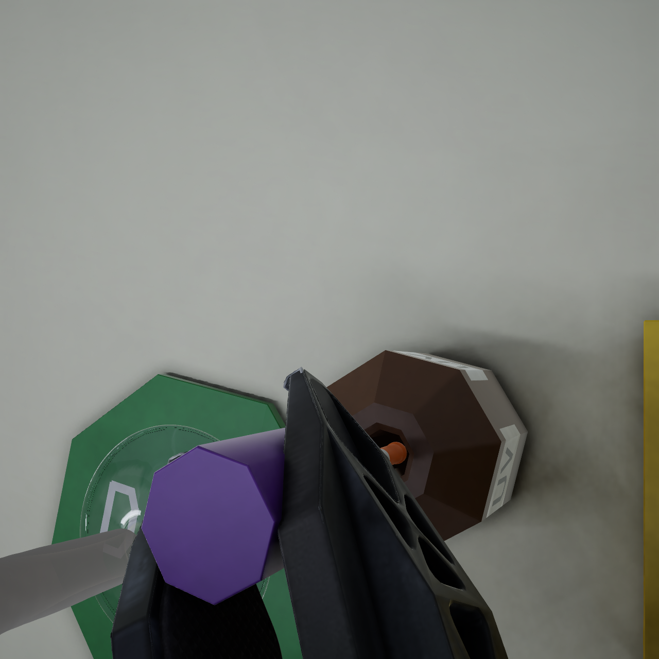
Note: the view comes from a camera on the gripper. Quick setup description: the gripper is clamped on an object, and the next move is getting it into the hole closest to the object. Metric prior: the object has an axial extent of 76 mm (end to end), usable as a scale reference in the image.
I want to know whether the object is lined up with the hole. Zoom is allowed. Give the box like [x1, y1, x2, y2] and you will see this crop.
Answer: [340, 390, 500, 550]
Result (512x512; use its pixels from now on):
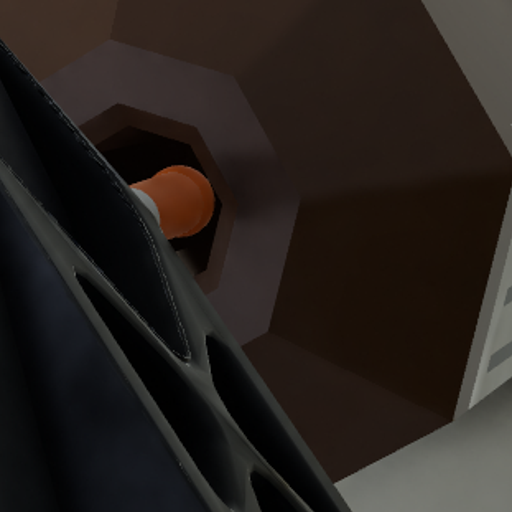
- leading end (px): (190, 197)

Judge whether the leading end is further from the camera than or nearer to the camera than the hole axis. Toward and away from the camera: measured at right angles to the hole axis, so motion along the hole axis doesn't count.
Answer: nearer
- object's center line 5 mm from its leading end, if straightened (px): (165, 204)
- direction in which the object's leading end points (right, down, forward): [0.39, 0.02, 0.92]

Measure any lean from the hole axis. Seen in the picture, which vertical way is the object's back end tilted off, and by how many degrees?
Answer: Down, 1.7°

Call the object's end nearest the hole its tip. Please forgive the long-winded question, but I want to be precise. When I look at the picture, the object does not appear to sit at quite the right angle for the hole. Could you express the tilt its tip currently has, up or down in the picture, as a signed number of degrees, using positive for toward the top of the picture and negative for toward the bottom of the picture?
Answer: +1.7°
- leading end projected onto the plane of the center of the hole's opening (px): (204, 193)
